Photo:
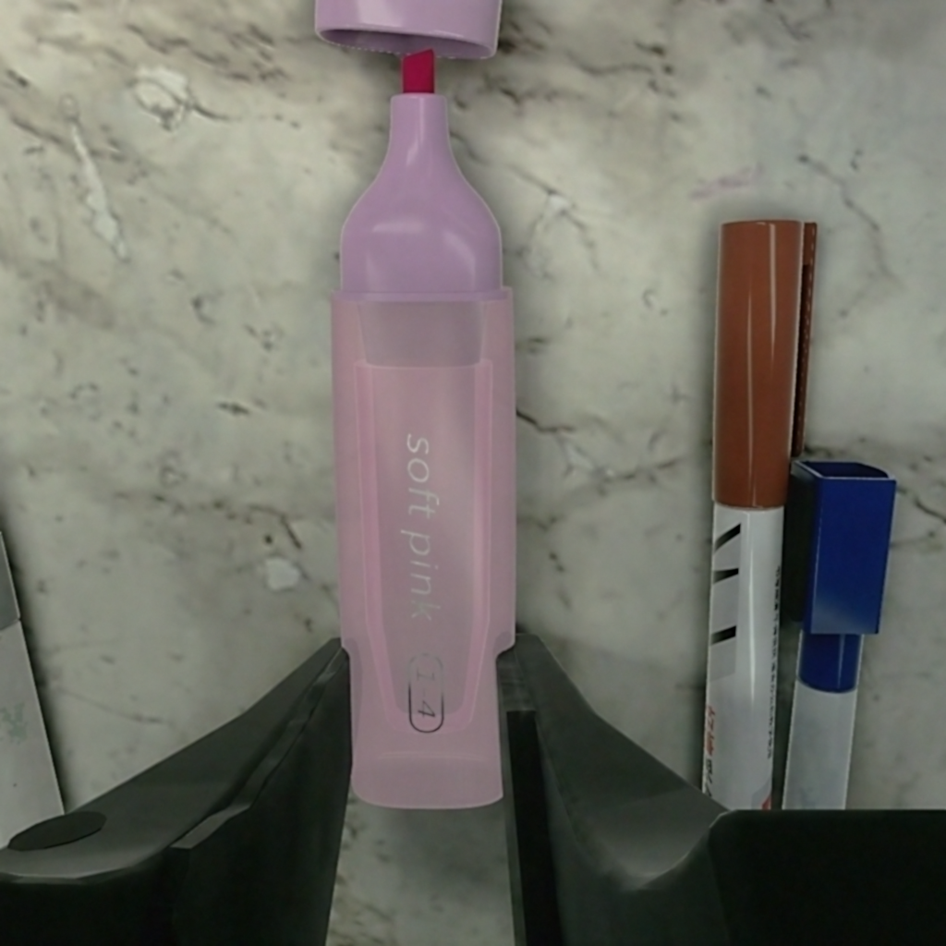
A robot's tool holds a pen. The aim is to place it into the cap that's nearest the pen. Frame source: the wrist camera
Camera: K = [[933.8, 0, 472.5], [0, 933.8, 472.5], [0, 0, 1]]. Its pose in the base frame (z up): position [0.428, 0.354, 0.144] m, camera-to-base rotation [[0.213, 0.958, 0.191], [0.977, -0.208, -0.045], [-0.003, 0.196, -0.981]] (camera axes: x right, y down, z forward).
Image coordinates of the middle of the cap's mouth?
(406, 43)

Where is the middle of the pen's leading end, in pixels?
(418, 48)

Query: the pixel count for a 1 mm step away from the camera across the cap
1.4

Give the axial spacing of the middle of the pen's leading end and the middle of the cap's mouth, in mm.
1.1 mm

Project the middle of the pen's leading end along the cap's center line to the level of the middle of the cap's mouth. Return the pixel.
(418, 39)

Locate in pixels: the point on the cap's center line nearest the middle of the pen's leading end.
(406, 52)

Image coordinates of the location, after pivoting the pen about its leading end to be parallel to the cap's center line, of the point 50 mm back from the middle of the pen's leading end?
(391, 429)

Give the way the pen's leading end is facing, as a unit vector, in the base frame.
[-0.98, 0.21, 0.07]

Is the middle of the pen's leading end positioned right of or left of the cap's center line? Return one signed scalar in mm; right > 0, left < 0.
1.5

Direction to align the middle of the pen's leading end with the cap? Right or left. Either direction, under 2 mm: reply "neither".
neither

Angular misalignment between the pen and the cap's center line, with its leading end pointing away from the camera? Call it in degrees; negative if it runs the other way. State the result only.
-1

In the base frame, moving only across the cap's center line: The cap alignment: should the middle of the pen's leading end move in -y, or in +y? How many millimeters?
-y, 1.7 mm

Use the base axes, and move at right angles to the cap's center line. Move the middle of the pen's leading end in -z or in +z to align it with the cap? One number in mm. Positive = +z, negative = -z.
-3.9

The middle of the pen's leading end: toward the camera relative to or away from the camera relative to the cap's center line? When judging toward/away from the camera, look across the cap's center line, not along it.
toward

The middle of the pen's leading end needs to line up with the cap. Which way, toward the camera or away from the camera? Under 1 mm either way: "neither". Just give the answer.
away

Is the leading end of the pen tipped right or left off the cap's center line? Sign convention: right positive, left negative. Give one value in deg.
-5
